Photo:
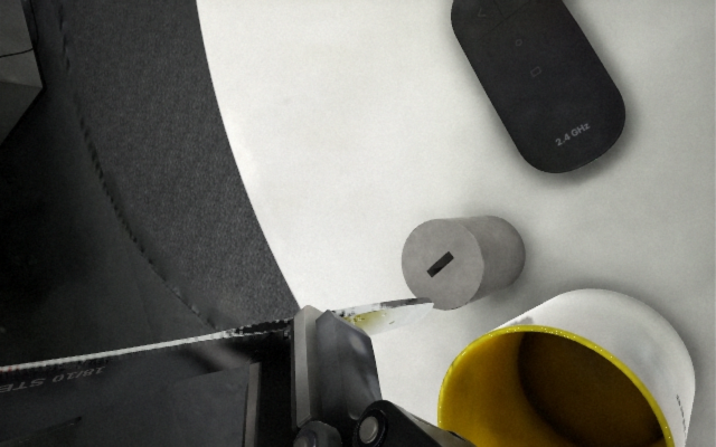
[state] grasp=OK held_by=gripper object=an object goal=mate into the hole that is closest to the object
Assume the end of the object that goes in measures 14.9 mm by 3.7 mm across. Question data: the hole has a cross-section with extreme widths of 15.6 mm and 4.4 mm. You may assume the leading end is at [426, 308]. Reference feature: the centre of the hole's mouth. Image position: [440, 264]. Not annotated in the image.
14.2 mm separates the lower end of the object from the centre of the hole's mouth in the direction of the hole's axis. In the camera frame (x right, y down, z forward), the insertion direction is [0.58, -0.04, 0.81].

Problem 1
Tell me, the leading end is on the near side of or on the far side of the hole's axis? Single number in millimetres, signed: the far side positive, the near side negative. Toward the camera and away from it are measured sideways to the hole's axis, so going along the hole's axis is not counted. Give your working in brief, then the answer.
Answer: Leading end at [426, 308], hole at [440, 264]
Gap along the axis ≈ 14.2 mm
Pushed straight in, it lands at [440, 303]
Its miss has a component of 11.4 px to the far side
Scale that way ≈ 1.88 px/mm
Offset = 11.4 / 1.88 = 6.1 mm
Final answer: 6.1
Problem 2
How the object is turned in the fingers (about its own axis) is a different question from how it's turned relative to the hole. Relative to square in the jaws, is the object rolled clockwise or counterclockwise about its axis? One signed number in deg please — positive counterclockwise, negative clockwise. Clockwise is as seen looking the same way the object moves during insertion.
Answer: 10
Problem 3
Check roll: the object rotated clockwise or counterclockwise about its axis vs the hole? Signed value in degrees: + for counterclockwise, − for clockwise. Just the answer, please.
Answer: 11
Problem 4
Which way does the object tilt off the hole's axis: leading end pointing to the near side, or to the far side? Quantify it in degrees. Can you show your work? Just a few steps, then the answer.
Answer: If it were straight, the object would be seen about 31° from end-on
It's seen about 24° from end-on
Its back end leans 31 - 24 = 7° to the near side, so its leading end points to the far side
Final answer: 7° to the far side
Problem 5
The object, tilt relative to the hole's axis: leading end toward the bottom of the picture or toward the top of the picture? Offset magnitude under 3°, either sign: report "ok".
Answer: Down
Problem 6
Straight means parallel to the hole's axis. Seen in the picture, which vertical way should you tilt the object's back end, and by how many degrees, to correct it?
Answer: Down, 4°
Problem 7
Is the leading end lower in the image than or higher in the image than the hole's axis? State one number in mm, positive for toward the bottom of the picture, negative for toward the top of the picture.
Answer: 17.5
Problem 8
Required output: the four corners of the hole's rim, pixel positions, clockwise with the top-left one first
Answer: [426, 270], [448, 250], [454, 258], [431, 278]
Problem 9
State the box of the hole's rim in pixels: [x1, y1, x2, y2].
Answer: [426, 250, 454, 278]
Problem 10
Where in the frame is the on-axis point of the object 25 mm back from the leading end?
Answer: [401, 314]
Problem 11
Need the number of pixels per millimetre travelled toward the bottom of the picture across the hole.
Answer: 2.1
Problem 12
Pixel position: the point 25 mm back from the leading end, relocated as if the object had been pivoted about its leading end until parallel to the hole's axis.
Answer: [397, 319]
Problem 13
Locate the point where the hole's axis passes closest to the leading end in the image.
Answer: [425, 268]
